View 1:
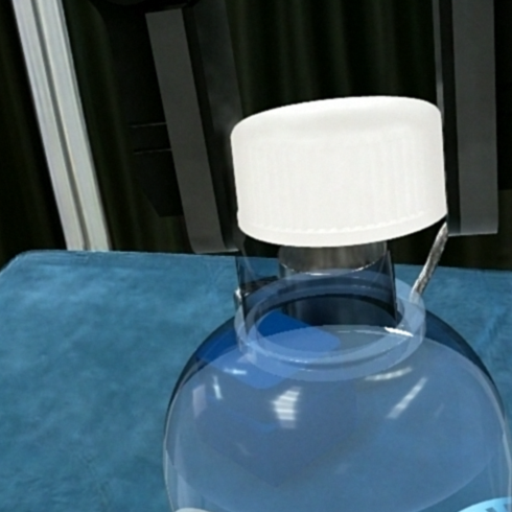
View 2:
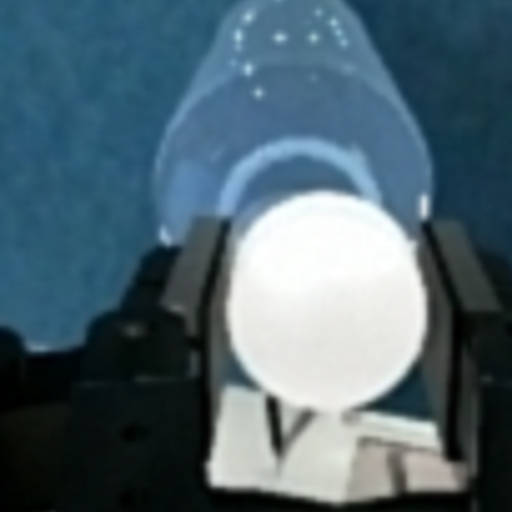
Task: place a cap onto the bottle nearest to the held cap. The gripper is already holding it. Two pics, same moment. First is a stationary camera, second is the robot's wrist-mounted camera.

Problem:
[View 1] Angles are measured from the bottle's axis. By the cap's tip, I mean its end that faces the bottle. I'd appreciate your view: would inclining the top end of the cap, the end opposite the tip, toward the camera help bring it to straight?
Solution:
Yes
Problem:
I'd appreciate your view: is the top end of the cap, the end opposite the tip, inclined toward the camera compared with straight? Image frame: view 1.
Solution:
No
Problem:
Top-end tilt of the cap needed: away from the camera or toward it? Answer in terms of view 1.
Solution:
The top end needs tilting 5.8° toward the camera.
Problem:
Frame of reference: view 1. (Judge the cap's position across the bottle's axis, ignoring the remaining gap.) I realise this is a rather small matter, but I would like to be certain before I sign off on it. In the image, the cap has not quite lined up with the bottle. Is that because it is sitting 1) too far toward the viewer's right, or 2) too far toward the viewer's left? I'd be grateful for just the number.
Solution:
1
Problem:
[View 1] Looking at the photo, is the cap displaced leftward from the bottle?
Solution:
No
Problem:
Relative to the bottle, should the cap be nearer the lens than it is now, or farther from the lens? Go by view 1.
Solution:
Farther
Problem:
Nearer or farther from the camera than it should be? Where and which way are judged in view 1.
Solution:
nearer
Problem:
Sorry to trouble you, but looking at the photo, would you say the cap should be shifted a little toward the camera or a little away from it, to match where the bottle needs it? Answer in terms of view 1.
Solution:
away
